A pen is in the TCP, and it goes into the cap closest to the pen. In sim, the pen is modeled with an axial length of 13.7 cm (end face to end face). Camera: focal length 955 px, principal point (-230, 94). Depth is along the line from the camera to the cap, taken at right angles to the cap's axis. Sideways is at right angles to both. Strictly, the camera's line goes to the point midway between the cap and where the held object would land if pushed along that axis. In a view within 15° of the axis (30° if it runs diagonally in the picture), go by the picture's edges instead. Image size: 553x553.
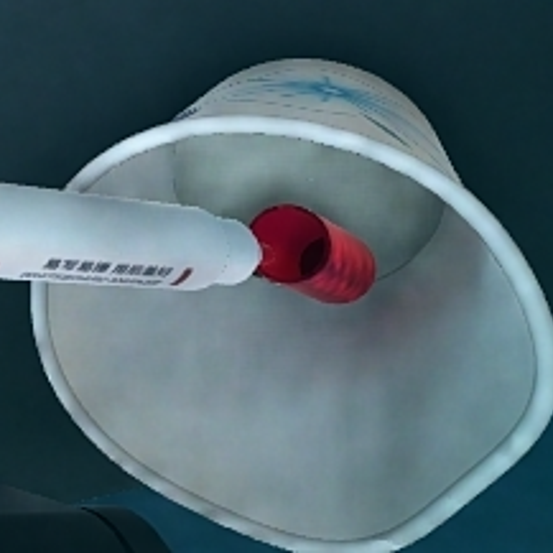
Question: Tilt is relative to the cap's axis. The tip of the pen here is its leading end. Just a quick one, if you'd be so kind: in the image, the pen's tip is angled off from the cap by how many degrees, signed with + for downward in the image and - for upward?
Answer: -11.0°

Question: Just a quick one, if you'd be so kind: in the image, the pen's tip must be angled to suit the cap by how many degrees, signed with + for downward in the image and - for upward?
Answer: +11.0°

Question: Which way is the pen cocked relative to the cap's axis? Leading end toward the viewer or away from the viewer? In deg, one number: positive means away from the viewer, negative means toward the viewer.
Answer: -8.3

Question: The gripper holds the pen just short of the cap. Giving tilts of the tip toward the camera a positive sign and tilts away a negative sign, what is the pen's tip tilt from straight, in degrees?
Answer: +8.3°

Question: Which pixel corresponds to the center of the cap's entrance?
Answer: (286, 243)

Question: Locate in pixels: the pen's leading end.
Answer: (267, 255)

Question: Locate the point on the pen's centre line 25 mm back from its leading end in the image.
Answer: (187, 247)

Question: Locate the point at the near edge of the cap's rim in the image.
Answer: (321, 260)

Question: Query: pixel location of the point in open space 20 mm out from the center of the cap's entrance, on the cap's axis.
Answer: (249, 224)

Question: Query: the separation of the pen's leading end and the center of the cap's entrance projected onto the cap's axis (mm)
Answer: 7

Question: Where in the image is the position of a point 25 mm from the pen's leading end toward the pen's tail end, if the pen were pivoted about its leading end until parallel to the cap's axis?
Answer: (217, 231)

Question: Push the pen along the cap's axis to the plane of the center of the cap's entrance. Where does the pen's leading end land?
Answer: (280, 261)

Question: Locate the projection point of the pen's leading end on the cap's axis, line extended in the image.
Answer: (273, 237)
